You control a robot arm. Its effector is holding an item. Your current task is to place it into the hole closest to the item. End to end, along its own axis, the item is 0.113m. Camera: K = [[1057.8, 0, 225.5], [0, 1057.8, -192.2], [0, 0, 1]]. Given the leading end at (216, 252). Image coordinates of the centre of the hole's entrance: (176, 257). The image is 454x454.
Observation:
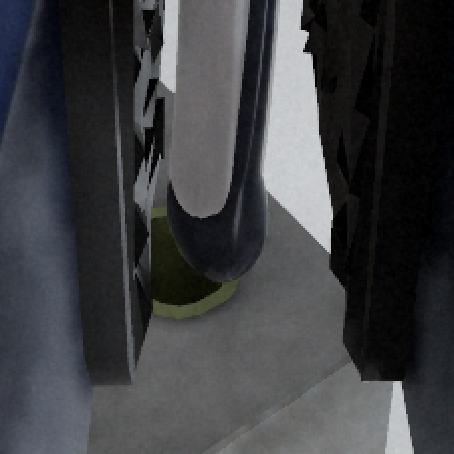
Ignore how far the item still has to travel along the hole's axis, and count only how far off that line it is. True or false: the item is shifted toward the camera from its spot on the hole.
True
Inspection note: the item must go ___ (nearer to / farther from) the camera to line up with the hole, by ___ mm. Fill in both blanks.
Farther from, 8.0 mm
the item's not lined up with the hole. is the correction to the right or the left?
to the left
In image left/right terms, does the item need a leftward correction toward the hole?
Yes
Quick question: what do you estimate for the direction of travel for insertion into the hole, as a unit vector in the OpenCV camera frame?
[-0.01, 0.90, 0.43]
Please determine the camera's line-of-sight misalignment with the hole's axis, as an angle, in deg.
42°
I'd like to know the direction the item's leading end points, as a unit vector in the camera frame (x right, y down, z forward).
[-0.02, 0.90, 0.44]
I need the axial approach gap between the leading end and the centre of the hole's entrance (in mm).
9.7 mm
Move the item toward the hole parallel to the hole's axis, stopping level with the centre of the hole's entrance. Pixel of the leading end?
(215, 317)
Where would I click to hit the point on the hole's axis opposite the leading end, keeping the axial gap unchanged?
(175, 193)
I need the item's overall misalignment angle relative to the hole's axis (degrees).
1°
